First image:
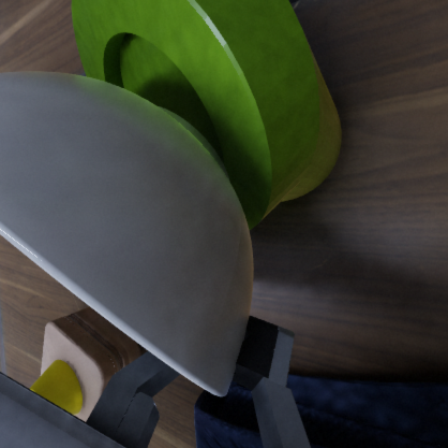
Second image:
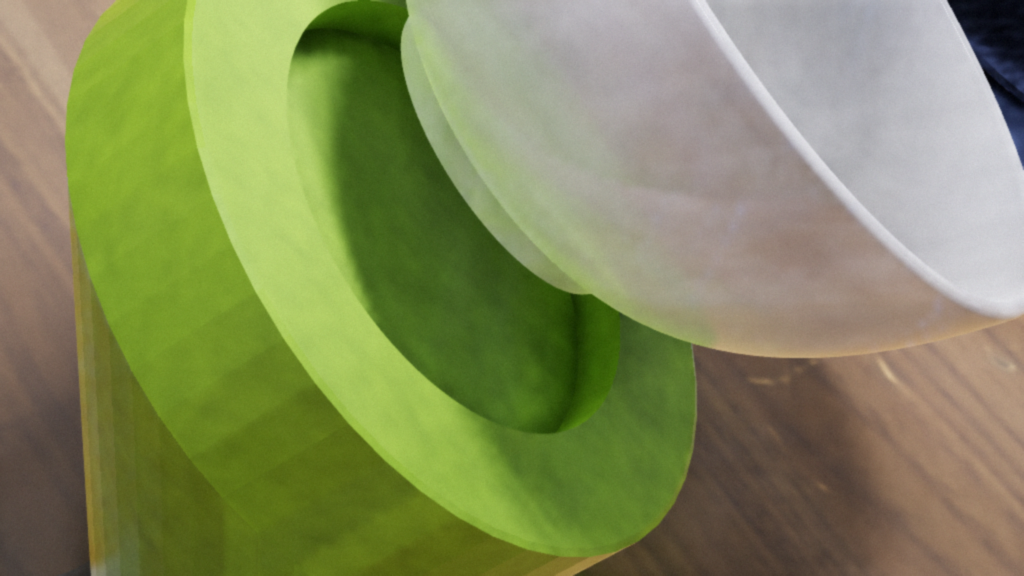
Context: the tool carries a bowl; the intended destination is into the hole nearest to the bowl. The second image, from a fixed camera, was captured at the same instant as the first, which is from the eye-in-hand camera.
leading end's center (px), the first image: (178, 162)
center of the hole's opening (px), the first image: (160, 132)
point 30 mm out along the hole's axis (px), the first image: (110, 167)
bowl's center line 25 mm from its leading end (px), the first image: (143, 199)
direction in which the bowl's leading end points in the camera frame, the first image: [0.61, -0.73, 0.30]
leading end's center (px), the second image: (507, 150)
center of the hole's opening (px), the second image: (461, 212)
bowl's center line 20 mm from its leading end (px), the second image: (597, 91)
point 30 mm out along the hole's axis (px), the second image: (592, 130)
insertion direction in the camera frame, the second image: [-0.74, 0.44, 0.51]
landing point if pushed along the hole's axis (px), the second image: (488, 162)
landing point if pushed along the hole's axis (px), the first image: (185, 157)

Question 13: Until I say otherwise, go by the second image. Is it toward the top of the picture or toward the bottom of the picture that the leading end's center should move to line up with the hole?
down

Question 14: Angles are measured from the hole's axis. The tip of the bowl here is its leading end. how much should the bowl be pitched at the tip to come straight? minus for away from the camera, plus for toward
-8.3°

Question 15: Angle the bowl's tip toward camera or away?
away

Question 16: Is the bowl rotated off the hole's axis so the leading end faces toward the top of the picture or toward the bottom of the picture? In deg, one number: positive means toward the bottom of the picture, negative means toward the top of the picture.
1.1

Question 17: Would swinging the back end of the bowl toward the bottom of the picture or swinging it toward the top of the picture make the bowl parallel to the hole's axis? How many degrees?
1.1° down

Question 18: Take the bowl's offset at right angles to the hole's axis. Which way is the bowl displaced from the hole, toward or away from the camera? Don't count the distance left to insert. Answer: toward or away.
away

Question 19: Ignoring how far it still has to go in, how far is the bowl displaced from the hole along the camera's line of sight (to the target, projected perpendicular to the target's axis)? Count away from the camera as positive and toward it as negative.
+17.0 mm
